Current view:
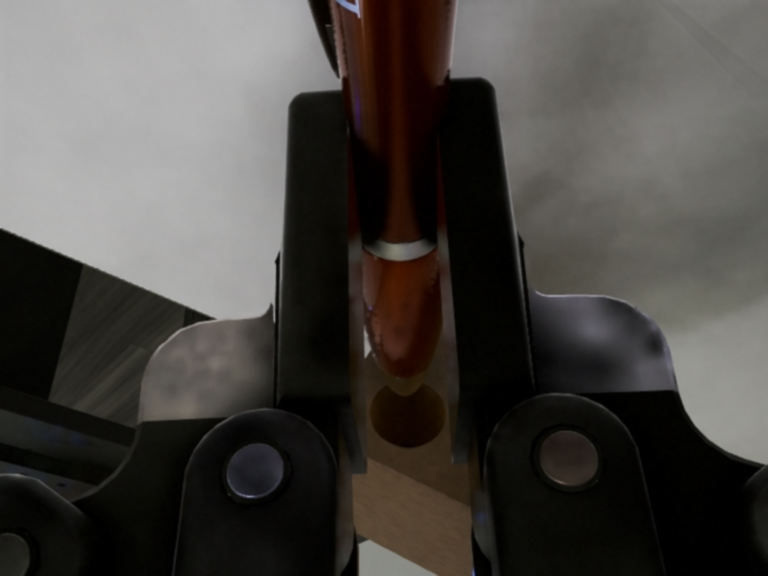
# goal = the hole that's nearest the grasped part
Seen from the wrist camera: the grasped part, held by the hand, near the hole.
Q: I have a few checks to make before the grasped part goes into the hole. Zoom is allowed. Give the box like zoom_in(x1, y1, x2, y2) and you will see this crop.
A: zoom_in(220, 230, 550, 560)
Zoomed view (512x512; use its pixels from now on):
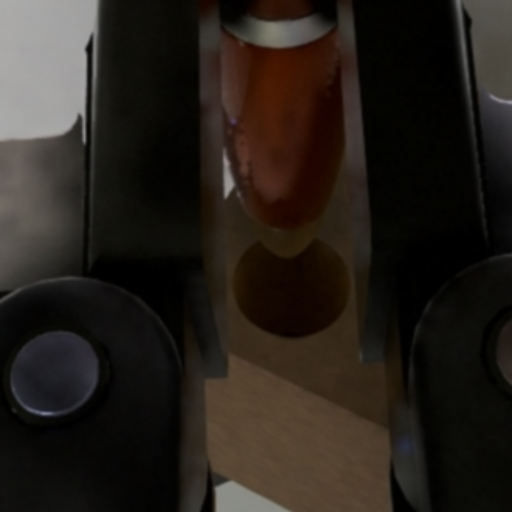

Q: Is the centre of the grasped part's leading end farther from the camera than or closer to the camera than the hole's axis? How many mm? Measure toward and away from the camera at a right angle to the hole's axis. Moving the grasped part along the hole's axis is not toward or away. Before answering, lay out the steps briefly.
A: Leading end at (286, 244), hole at (291, 283)
Gap along the axis ≈ 2.7 mm
Pushed straight in, it lands at (286, 255)
Its miss has a component of 28.3 px farther from the camera
Scale that way ≈ 7.34 px/mm
Offset = 28.3 / 7.34 = 3.9 mm
Final answer: farther, 3.9 mm

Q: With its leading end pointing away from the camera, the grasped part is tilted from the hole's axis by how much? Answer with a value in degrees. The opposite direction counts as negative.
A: 7

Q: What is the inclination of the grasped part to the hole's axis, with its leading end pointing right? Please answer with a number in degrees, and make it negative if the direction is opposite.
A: 1
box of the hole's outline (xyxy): [232, 232, 350, 337]
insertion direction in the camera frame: [0.02, 0.60, 0.80]
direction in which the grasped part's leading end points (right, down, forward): [0.04, 0.51, 0.86]
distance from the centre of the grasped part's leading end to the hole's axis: 3.9 mm
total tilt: 7°
